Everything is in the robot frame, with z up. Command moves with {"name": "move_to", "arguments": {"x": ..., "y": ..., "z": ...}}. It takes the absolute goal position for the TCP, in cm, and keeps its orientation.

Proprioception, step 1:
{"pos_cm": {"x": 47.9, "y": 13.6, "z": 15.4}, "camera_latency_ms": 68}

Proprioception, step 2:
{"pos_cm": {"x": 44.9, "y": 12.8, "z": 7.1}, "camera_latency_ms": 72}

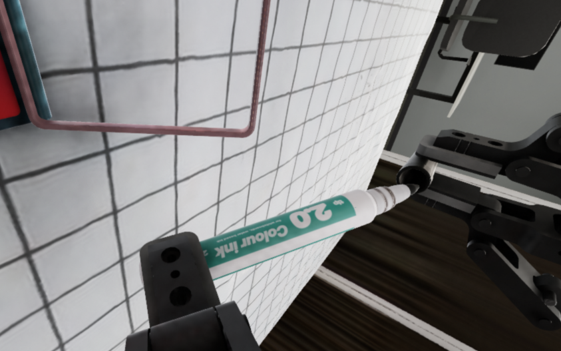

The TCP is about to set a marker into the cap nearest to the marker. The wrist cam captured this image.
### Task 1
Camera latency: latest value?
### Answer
72 ms
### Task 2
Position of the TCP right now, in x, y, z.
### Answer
{"x": 44.9, "y": 12.8, "z": 7.1}
